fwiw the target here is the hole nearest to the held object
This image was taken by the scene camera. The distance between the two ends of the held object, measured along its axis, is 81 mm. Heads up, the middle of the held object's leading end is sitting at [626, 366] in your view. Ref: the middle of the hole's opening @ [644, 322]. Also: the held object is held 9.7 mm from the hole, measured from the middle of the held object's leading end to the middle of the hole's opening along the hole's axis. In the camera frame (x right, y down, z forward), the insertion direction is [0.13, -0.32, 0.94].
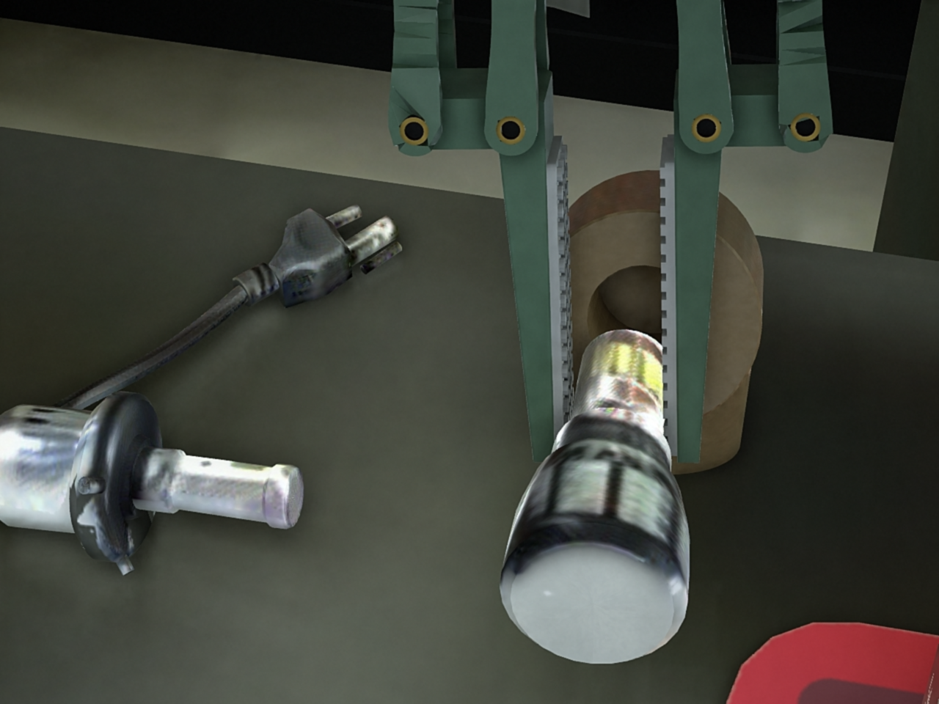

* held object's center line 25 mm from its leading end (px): [616, 433]
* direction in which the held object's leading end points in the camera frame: [0.14, -0.58, 0.80]
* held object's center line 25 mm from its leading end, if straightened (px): [618, 404]
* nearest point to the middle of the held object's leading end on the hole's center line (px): [642, 335]
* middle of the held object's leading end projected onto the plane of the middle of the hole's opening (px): [628, 352]

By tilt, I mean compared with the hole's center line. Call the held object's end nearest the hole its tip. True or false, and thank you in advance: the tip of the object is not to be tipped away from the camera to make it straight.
False

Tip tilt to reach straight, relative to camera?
17° away from the camera.

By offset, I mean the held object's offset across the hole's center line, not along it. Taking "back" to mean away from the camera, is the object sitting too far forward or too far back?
too far back

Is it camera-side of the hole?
No.
